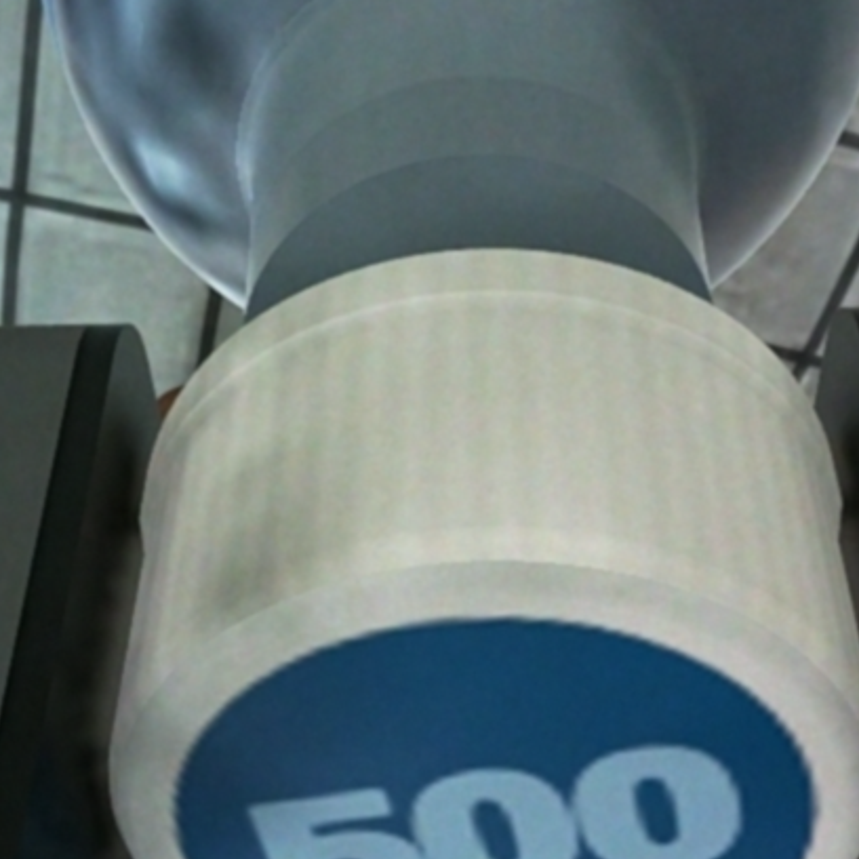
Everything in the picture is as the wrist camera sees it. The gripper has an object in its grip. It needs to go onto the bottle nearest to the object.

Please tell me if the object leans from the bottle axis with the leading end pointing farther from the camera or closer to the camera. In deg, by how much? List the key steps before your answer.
Leading end at (487, 528)
10 mm back along its center line: (490, 694)
If it were straight, that would be at (493, 693)
The difference has a component of 1.5 px farther from the camera
At about 15.72 px/mm, that's 1.5 / 15.72 = 0.1 mm
Its rear end leans asin(0.1 / 10) = 1° that way, so its leading end points closer to the camera
Answer: 1° closer
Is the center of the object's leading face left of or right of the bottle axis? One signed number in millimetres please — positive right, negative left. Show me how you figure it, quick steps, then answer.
Leading end at (487, 528), bottle at (477, 361)
Gap along the axis ≈ 14.8 mm
Pushed straight on, it lands at (480, 331)
Its miss has a component of 4.2 px right
Scale that way ≈ 19.12 px/mm
Offset = 4.2 / 19.12 = 0.2 mm
Answer: 0.2
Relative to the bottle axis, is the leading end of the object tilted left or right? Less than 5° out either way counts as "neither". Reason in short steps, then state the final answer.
Leading end at (487, 528)
10 mm back along its center line: (490, 694)
If it were straight, that would be at (493, 693)
The difference has a component of 3.3 px left
At about 23.96 px/mm, that's 3.3 / 23.96 = 0.1 mm
Its rear end leans asin(0.1 / 10) = 1° that way, so its leading end points right
Answer: neither
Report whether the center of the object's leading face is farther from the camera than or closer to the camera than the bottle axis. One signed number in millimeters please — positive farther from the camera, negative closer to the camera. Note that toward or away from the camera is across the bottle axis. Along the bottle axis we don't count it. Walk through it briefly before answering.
Leading end at (487, 528), bottle at (477, 361)
Gap along the axis ≈ 14.8 mm
Pushed straight on, it lands at (480, 331)
Its miss has a component of 29.9 px closer to the camera
Scale that way ≈ 15.22 px/mm
Offset = 29.9 / 15.22 = 2.0 mm
Answer: -2.0
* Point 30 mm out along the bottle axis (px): (492, 822)
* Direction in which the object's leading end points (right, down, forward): [0.02, -0.71, 0.71]
